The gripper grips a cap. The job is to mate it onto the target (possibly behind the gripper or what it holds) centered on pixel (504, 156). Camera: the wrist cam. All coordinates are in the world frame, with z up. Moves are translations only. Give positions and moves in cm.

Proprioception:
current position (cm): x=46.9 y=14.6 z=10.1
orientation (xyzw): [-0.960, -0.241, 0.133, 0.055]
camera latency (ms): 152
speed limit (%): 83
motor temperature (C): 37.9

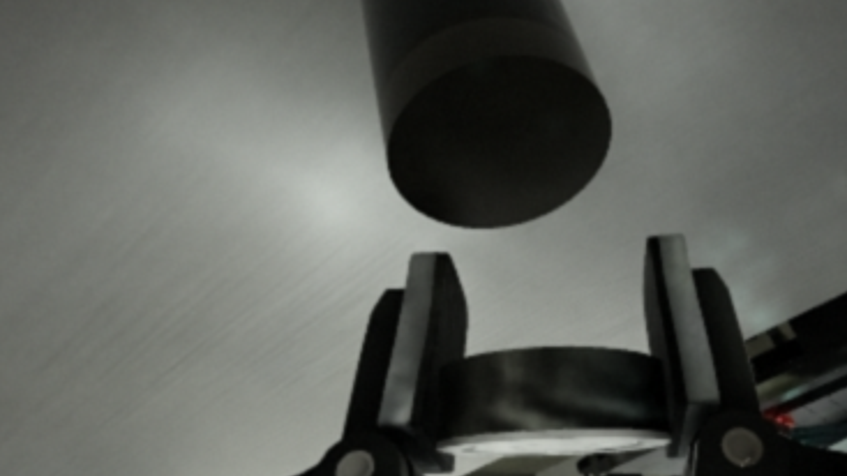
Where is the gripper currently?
x=46.9 y=14.6 z=10.1

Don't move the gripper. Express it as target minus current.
x=0.0 y=0.0 z=0.0
